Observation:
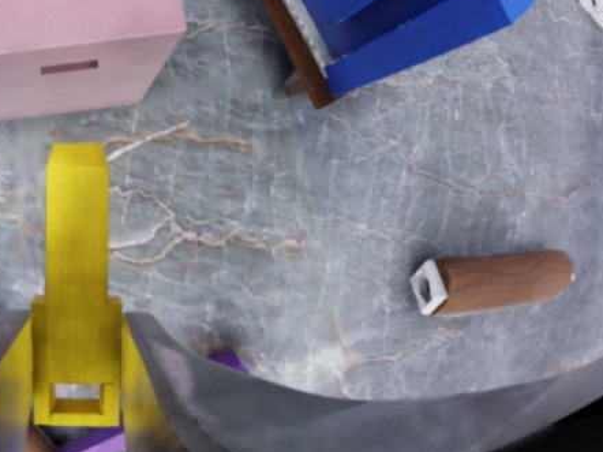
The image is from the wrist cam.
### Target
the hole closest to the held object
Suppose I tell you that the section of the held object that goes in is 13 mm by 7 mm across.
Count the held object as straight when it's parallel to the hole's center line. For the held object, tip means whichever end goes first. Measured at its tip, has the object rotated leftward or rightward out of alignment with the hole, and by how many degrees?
Rightward, 7.5°

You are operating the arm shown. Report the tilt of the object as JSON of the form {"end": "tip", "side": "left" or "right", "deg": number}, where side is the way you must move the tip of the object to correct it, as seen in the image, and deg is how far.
{"end": "tip", "side": "left", "deg": 7.5}

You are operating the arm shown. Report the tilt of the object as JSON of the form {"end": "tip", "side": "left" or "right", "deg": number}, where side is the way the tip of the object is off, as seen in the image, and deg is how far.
{"end": "tip", "side": "right", "deg": 7.5}

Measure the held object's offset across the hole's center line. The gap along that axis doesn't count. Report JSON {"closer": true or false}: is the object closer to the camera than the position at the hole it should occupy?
{"closer": true}

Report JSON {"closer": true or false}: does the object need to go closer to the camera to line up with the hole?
{"closer": false}
